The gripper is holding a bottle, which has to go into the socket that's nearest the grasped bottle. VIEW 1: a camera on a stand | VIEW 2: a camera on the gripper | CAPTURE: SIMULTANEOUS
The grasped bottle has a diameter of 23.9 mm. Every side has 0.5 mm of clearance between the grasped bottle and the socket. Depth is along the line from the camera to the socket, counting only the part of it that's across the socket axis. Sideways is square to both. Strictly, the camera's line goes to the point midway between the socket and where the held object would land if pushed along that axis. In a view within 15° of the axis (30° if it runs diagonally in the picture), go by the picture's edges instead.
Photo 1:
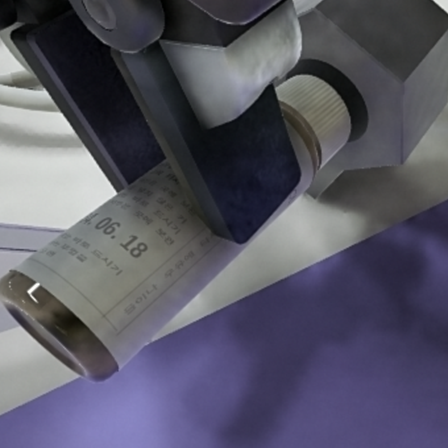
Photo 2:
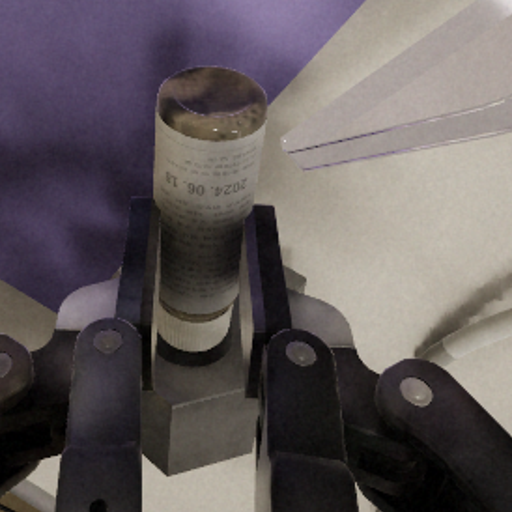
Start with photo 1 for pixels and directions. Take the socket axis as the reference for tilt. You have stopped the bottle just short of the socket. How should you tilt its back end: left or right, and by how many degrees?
Right, 5°
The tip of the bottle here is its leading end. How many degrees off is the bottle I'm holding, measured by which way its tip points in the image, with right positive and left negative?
5°
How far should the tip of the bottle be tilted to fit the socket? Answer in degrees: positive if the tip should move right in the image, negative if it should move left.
-5°
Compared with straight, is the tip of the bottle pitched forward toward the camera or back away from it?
The tip is pitched back away from the camera.
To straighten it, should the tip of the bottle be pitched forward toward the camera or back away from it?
The tip should be pitched forward toward the camera.
